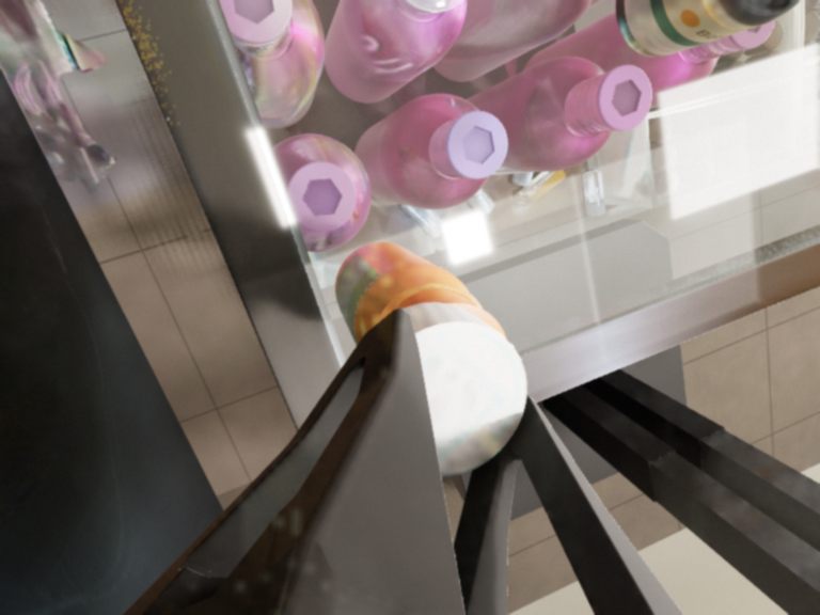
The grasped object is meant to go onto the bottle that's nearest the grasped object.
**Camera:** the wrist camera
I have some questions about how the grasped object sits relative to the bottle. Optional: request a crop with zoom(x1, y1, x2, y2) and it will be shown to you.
zoom(300, 140, 670, 510)
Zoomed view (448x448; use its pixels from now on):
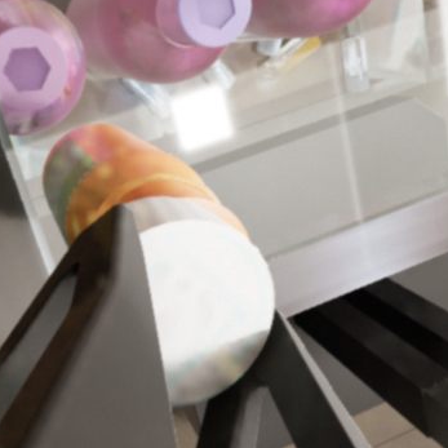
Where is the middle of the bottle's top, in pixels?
(183, 270)
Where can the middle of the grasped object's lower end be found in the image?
(153, 282)
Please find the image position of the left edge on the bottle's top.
(109, 277)
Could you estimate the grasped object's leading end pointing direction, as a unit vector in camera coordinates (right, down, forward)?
[-0.26, -0.25, 0.93]
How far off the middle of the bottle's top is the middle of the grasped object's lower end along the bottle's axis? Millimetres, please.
13.4 mm
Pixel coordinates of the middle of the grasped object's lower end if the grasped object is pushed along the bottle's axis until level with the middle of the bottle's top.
(138, 262)
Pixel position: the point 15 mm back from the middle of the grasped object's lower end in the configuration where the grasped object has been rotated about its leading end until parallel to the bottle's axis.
(173, 309)
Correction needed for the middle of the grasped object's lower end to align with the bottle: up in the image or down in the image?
down
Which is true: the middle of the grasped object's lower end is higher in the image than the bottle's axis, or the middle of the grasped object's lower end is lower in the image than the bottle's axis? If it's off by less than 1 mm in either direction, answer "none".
higher
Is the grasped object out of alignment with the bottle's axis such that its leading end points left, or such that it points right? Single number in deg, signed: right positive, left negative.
-0.9
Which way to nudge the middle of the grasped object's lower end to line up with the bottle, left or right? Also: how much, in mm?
right, 12.1 mm
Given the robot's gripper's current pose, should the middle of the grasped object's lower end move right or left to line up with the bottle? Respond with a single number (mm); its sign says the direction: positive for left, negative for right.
-12.1
